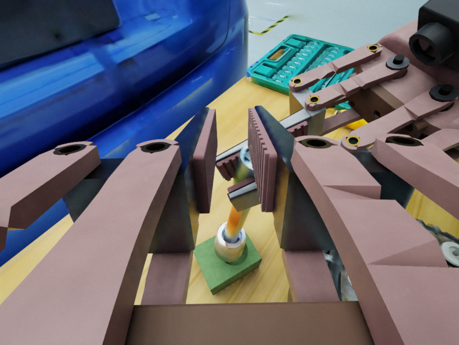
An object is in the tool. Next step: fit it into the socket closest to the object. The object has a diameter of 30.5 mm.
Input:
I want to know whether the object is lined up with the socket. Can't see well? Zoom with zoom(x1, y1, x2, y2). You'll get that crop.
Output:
zoom(170, 210, 270, 310)
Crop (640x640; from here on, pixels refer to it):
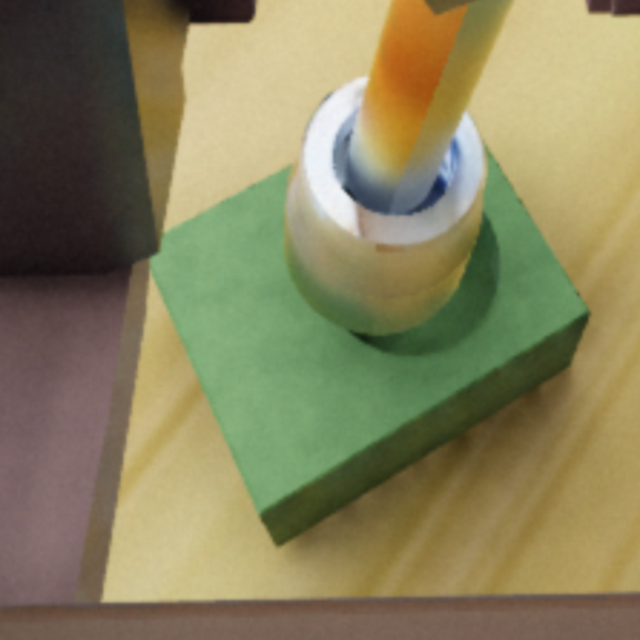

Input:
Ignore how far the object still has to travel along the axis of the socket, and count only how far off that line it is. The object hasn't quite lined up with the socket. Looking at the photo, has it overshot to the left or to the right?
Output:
It has overshot to the left.

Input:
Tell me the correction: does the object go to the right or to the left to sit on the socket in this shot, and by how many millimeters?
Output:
To the right, 5.8 millimeters

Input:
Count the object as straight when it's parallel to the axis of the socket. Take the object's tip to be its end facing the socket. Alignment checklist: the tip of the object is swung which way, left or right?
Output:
left

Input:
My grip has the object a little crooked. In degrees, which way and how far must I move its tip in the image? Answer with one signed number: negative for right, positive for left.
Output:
-6°

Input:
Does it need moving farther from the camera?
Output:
Yes.

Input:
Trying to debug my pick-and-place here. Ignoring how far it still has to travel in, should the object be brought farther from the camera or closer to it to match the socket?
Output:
Farther

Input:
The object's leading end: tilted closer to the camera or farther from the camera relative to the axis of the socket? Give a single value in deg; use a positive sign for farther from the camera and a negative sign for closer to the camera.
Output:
-2

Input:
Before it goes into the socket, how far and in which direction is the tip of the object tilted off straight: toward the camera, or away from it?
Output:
2° toward the camera
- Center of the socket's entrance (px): (409, 260)
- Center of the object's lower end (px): (375, 241)
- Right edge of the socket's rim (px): (500, 257)
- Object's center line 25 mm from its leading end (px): (387, 184)
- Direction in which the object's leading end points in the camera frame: [-0.08, 0.62, 0.78]
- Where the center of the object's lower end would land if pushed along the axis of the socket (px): (377, 270)
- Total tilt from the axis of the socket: 6 degrees
